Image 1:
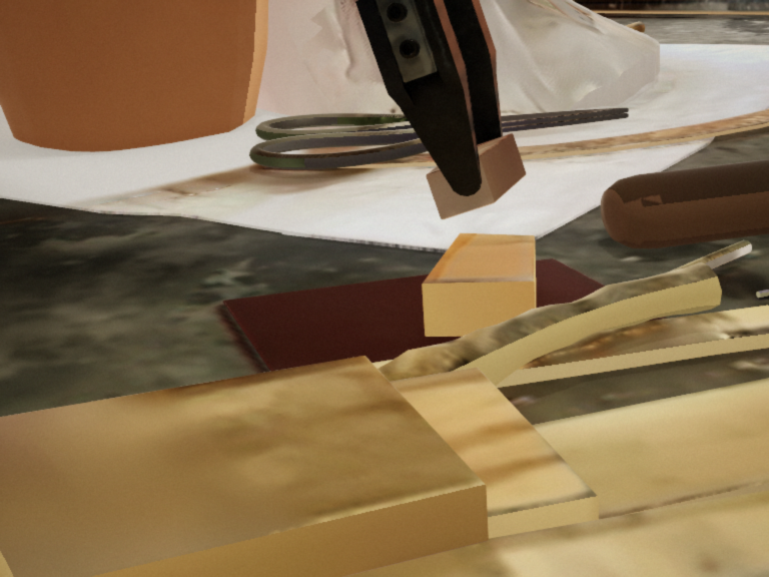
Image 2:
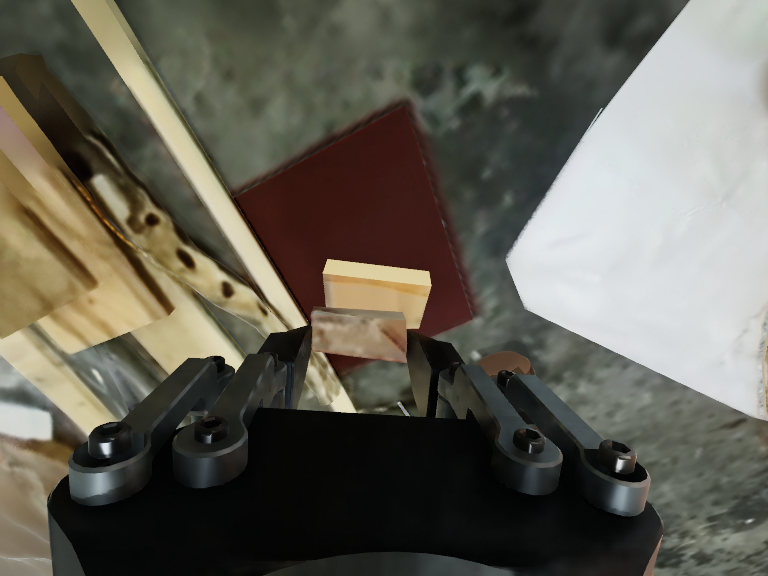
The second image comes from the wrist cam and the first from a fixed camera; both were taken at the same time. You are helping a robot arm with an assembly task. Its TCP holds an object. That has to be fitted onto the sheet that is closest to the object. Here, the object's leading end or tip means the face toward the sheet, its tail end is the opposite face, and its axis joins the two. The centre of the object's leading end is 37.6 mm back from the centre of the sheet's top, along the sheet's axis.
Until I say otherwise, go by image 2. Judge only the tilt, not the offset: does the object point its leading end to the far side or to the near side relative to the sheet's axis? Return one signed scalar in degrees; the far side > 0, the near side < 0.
+18
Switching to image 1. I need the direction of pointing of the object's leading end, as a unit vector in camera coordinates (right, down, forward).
[0.33, 0.93, 0.16]
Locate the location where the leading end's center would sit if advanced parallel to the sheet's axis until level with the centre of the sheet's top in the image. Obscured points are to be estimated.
(490, 316)
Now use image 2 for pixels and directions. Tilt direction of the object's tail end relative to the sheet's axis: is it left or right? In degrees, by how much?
Right, 3 deg
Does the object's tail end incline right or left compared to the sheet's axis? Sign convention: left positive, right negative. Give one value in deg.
-3
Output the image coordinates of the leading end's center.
(360, 329)
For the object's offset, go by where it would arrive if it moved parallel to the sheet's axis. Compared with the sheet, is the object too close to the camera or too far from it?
Too far
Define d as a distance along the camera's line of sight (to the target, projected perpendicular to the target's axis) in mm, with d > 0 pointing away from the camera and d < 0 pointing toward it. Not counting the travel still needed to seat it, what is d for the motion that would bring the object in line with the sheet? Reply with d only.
-14.9
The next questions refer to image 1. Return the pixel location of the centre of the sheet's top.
(442, 315)
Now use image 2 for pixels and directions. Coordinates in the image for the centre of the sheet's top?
(366, 264)
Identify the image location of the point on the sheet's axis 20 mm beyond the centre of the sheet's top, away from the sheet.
(364, 282)
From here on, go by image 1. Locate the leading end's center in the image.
(485, 196)
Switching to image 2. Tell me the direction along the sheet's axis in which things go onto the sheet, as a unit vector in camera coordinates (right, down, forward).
[0.02, -0.48, 0.88]
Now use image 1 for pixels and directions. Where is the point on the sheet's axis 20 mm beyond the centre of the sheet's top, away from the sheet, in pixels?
(439, 253)
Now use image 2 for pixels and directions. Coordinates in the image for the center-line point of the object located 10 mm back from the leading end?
(360, 336)
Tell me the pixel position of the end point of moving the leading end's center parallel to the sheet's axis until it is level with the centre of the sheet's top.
(365, 289)
